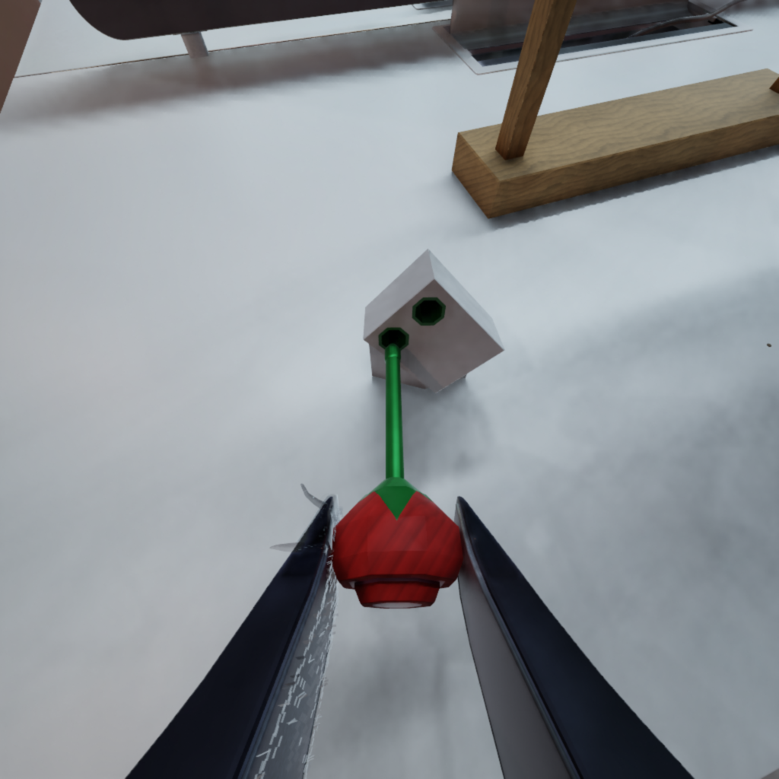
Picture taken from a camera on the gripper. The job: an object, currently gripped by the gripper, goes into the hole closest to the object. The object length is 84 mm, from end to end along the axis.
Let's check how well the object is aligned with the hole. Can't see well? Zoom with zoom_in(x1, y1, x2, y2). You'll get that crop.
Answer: zoom_in(340, 320, 440, 420)
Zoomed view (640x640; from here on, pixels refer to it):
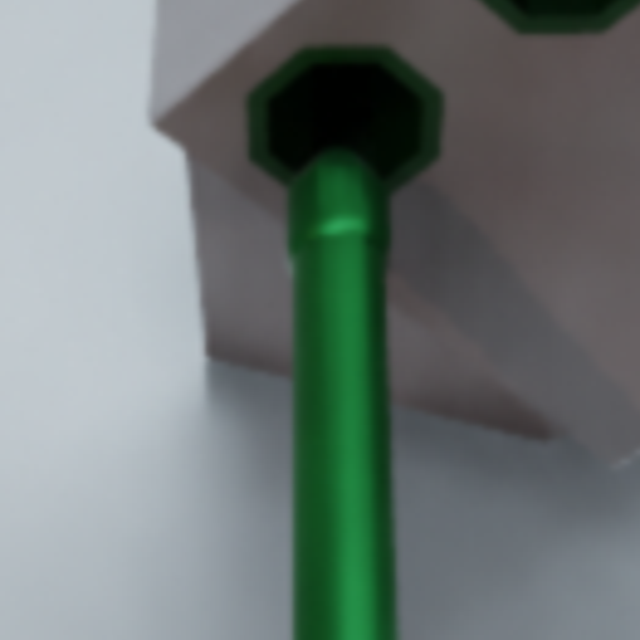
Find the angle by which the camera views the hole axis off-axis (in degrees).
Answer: 38.1°
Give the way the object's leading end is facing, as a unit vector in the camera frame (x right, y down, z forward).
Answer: [-0.01, -0.78, 0.62]
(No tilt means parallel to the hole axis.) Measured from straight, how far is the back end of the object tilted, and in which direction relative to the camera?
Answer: 4.6°, away from the camera
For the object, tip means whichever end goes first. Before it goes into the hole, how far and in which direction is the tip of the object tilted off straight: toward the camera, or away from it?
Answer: 4.6° toward the camera
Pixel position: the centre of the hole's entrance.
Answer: [344, 126]
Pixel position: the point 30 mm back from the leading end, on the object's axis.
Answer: [344, 568]
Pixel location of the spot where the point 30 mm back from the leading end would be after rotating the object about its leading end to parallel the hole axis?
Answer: [347, 539]
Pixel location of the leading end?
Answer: [336, 161]
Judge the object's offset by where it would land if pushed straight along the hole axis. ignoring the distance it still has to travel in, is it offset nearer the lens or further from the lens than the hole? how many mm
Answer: further from the lens, 1.6 mm
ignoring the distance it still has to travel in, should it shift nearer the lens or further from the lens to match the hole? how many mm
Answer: nearer the lens, 1.6 mm
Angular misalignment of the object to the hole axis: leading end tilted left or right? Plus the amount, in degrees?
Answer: right, 0.5°
